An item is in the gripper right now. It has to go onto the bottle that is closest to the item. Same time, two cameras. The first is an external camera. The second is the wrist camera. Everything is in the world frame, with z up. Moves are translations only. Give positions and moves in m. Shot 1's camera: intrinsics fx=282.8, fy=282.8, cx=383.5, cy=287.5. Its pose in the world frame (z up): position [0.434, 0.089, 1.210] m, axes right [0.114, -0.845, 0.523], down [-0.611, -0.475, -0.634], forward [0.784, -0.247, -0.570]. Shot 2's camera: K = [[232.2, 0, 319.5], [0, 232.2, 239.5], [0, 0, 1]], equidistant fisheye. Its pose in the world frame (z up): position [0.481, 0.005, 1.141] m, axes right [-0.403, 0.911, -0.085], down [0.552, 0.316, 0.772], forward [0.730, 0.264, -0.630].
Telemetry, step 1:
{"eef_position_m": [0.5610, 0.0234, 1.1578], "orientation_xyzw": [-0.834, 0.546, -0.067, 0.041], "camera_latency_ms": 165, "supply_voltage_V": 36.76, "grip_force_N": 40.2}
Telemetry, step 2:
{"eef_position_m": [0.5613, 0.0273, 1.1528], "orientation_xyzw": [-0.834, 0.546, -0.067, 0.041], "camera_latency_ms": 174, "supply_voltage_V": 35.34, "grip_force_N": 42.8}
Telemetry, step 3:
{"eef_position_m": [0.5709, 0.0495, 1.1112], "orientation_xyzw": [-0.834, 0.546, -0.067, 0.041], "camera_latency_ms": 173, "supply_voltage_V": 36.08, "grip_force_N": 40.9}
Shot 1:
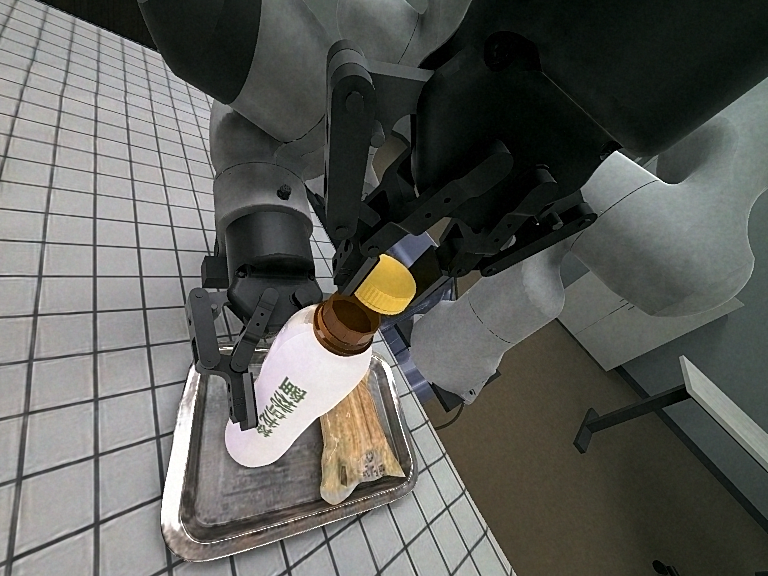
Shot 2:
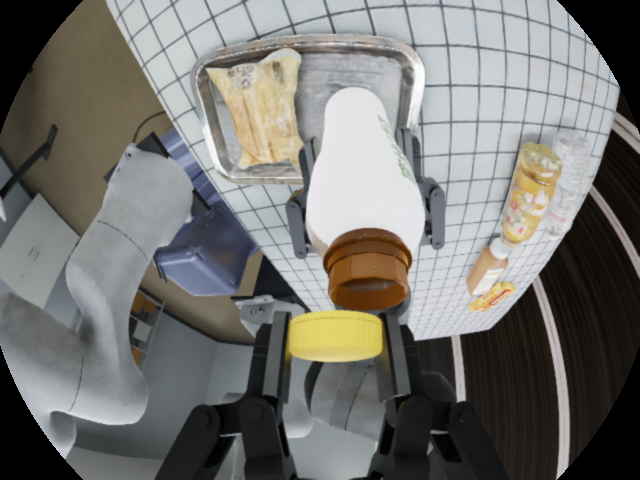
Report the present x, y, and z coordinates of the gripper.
[0.5709, 0.0495, 1.1112]

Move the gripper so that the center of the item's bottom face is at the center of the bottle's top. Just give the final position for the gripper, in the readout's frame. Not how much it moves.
[0.5554, 0.0564, 1.1014]
